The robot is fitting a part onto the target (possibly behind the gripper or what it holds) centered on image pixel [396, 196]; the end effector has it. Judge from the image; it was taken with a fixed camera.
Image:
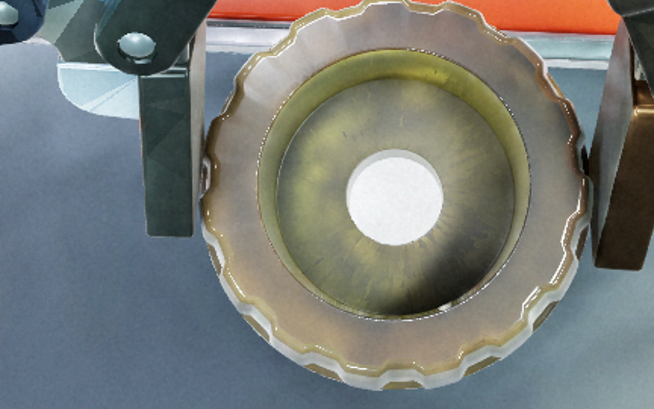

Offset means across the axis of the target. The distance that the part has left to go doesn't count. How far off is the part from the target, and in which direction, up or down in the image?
2.0 mm down
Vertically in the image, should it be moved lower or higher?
Higher
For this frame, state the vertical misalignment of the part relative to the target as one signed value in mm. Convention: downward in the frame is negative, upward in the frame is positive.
-2.0 mm
